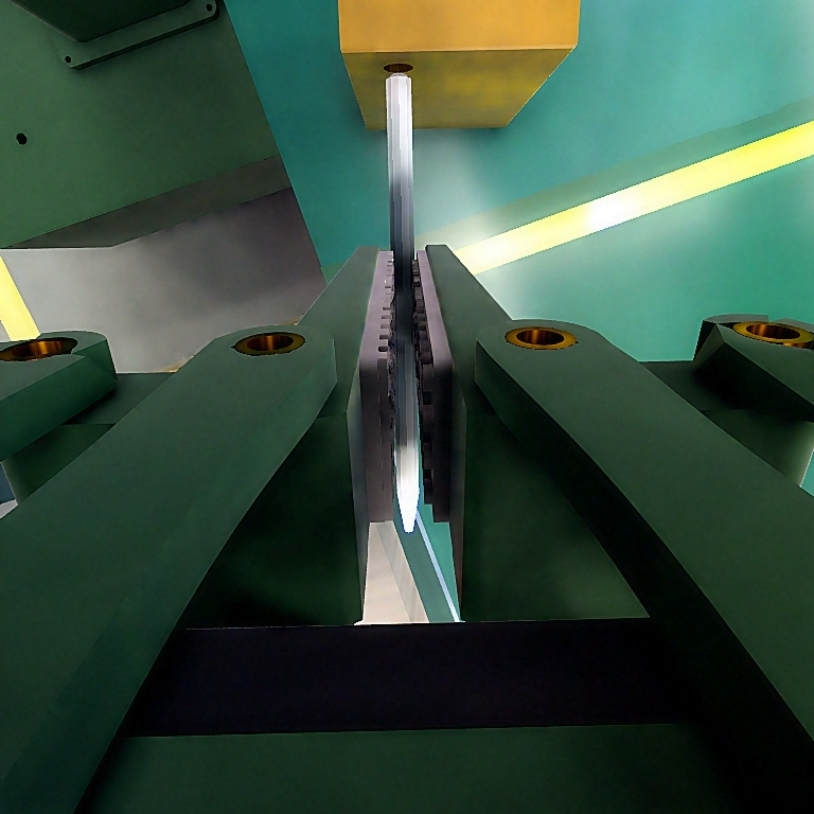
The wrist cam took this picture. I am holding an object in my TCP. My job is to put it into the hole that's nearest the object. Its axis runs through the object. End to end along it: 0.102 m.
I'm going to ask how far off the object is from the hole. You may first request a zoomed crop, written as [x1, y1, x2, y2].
[210, 0, 440, 230]
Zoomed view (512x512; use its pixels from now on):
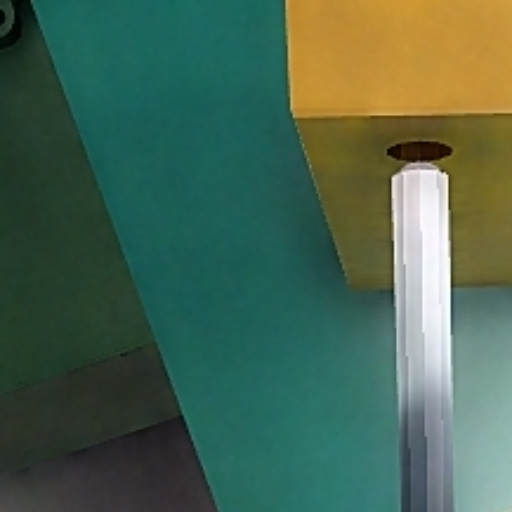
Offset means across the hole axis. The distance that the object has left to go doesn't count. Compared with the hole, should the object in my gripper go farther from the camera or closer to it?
It should go farther from the camera.
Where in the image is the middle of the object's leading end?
(419, 168)
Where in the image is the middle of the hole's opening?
(419, 151)
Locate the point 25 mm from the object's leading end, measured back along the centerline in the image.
(426, 448)
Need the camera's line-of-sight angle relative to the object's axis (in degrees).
70 degrees
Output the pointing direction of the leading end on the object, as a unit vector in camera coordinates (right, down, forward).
[-0.02, -0.98, -0.20]
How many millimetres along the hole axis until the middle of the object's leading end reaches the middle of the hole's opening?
2.6 mm
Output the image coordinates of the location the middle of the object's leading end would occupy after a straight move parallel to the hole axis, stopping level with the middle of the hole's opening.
(419, 137)
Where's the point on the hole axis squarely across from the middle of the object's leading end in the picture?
(420, 181)
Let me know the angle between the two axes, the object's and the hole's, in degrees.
5 degrees
